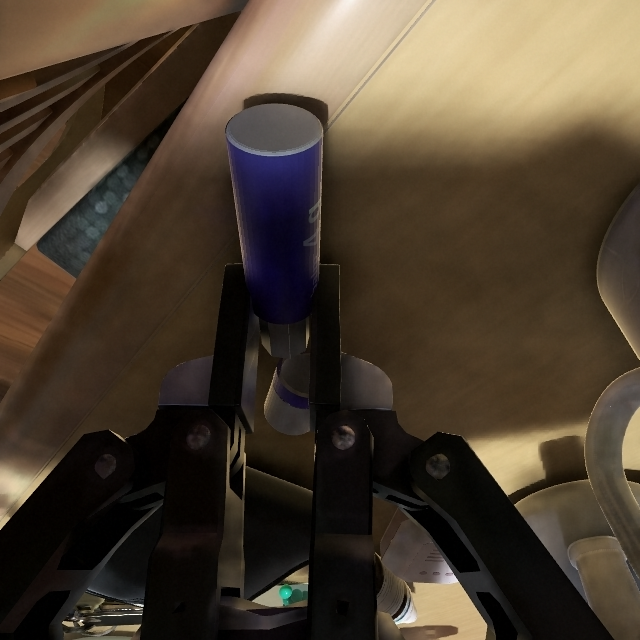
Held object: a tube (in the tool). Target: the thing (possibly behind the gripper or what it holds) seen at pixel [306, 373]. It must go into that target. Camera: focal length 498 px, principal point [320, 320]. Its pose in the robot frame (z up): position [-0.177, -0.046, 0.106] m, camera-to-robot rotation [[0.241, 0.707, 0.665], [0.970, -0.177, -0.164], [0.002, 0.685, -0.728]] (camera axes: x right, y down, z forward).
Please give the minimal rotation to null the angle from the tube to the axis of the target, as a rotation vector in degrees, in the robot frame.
[-4, -7, -15]
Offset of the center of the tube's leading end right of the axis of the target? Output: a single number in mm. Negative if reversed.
-9
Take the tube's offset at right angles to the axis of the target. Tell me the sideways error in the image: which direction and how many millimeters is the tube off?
Left, 9 mm
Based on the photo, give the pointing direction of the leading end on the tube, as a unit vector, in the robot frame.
[0.96, -0.26, -0.13]
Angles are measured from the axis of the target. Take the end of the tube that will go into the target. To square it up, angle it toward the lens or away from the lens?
Toward the lens
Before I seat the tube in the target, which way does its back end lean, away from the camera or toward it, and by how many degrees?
Toward the camera, by 11 degrees.
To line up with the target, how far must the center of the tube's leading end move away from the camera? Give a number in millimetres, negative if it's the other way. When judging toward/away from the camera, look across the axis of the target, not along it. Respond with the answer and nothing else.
0
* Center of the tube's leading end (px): [285, 339]
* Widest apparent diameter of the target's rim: 51 px
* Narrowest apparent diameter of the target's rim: 37 px
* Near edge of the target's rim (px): [299, 392]
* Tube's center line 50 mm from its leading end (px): [278, 193]
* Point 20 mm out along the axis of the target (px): [325, 327]
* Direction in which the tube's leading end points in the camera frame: [-0.03, 0.63, 0.77]
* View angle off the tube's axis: 37°
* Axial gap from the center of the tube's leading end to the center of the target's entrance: 10 mm
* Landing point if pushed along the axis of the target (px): [277, 362]
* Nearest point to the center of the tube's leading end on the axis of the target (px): [315, 351]
